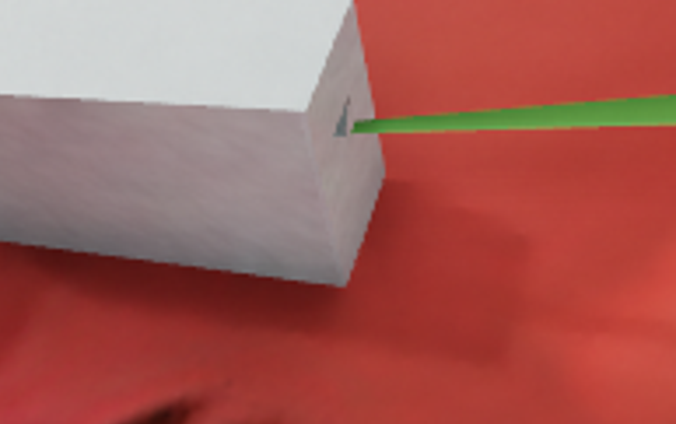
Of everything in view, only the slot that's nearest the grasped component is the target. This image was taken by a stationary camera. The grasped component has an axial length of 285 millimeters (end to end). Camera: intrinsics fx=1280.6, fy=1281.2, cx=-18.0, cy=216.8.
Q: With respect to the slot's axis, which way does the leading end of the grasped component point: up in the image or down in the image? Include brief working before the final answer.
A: Leading end at x=353, y=128
20 mm back along its center line: x=557, y=118
If it were straight, that would be at x=560, y=141
The difference has a component of 22.4 px up in the image
At about 10.51 px/mm, that's 22.4 / 10.51 = 2.1 mm
Its rear end leans asin(2.1 / 20) = 6° that way, so its leading end points down in the image
=> Down

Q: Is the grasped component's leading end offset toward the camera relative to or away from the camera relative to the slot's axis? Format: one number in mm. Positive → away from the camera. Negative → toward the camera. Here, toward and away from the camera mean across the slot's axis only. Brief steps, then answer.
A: Leading end at x=353, y=128, slot at x=343, y=126
Gap along the axis ≈ 2.2 mm
Pushed straight in, it lands at x=332, y=127
Its miss has a component of 10.2 px toward the camera
Scale that way ≈ 2.81 px/mm
Offset = 10.2 / 2.81 = 3.6 mm
=> -3.6

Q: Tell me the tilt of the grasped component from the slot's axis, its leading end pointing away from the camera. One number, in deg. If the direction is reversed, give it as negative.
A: 5

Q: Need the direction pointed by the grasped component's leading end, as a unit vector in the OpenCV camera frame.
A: [-0.79, 0.01, 0.61]

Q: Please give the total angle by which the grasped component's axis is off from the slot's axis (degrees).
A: 8°
